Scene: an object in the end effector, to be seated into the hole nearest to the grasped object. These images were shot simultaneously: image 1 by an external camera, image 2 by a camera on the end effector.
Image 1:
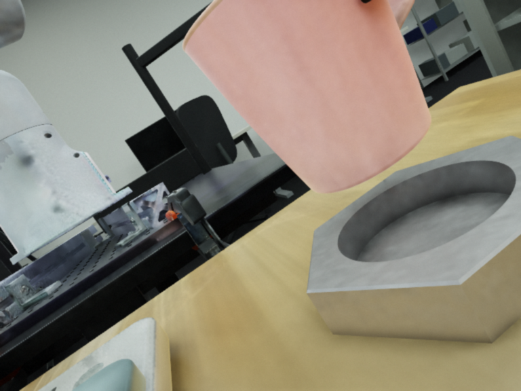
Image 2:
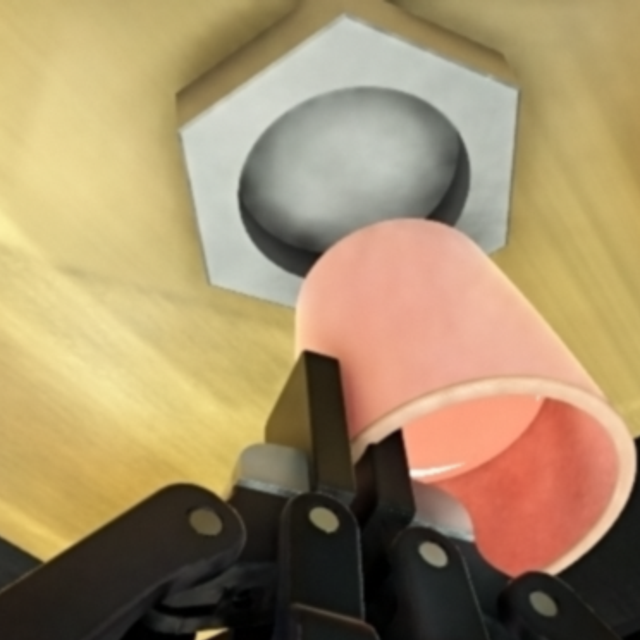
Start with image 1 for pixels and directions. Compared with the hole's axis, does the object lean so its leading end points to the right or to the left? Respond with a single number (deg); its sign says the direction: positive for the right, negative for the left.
3
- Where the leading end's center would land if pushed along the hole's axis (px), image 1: (390, 195)
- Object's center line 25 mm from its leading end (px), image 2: (419, 368)
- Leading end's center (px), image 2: (393, 301)
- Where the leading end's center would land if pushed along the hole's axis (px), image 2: (381, 256)
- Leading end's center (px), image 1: (368, 155)
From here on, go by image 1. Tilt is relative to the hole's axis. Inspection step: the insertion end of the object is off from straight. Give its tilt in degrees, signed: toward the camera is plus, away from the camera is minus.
-4°
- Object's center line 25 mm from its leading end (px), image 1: (331, 96)
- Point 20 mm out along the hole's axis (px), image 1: (386, 153)
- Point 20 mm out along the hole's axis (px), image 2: (368, 245)
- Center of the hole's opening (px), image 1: (416, 207)
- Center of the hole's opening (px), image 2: (355, 193)
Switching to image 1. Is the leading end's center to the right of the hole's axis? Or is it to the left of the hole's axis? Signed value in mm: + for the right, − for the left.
-5.4
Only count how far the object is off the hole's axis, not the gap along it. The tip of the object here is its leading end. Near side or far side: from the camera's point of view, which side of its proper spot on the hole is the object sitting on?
Far side
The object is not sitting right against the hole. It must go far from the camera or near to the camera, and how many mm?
Near to the camera, by 19.8 mm.
